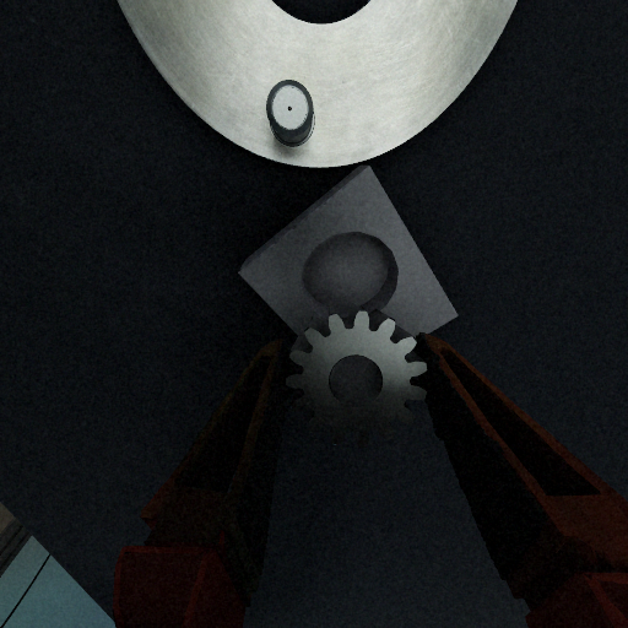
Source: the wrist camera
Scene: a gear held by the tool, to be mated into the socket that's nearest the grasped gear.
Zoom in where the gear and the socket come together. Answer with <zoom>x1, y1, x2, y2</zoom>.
<zoom>170, 150, 480, 460</zoom>
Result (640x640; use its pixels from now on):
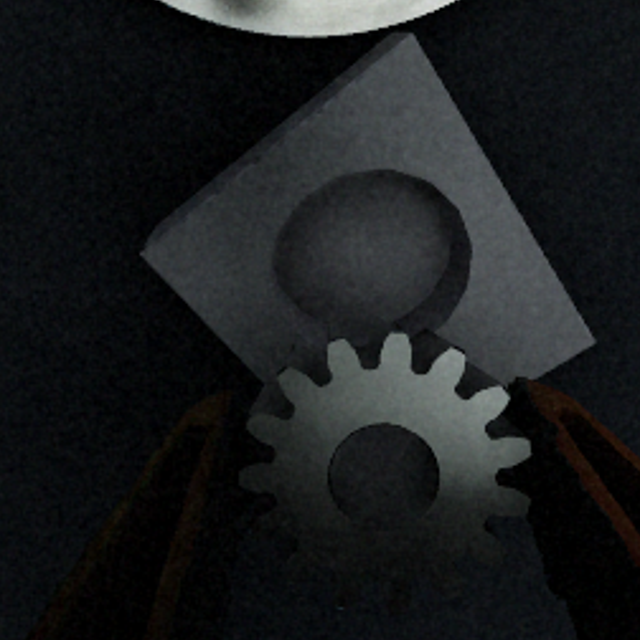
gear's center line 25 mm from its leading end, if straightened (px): [396, 531]
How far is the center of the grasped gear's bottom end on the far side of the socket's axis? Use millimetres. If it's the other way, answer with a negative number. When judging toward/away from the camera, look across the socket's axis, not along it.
+17.4
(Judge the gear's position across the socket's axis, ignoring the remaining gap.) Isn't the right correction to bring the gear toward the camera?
Yes
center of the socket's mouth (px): [371, 271]
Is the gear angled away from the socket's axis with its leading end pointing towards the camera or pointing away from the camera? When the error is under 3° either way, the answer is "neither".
away
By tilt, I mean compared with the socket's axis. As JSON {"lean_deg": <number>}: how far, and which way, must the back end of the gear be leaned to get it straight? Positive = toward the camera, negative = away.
{"lean_deg": -21.9}
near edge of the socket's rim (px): [342, 174]
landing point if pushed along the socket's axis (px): [351, 350]
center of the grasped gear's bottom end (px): [370, 429]
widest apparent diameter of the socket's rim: 204 px
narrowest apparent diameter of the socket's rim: 185 px
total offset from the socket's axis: 19.9 mm
